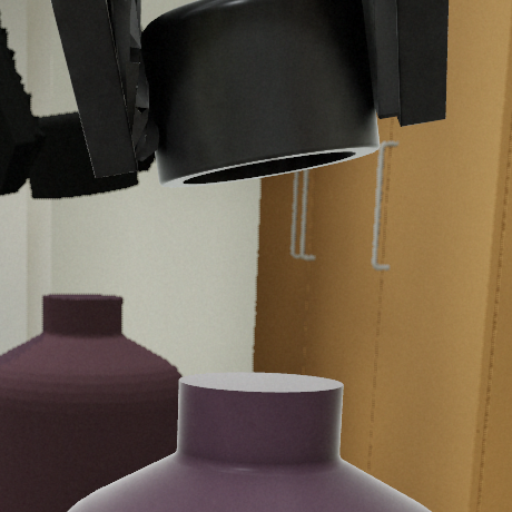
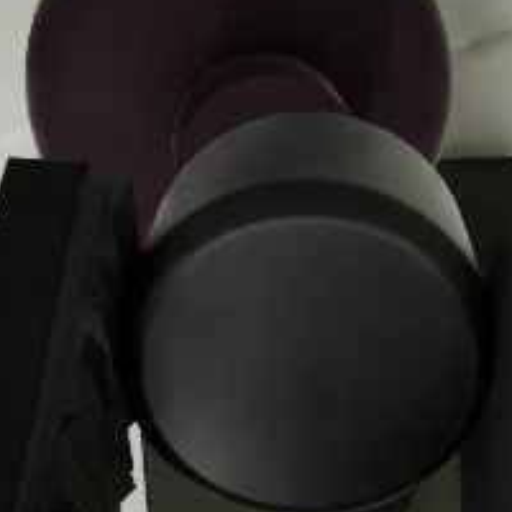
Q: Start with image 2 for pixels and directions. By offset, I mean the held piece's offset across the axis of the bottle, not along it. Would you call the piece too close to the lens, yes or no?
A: Yes
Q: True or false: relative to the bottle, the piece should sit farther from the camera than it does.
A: True
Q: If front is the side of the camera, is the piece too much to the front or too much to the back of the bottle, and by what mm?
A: Too much to the front, 1.5 mm.
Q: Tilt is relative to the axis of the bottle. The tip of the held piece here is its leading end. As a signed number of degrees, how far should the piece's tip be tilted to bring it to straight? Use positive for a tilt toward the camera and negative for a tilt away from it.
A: +5.8°
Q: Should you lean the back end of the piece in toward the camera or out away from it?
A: away
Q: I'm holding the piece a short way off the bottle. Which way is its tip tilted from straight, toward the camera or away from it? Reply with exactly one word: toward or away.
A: away
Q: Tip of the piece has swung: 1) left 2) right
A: 2
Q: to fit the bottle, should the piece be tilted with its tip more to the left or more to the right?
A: left
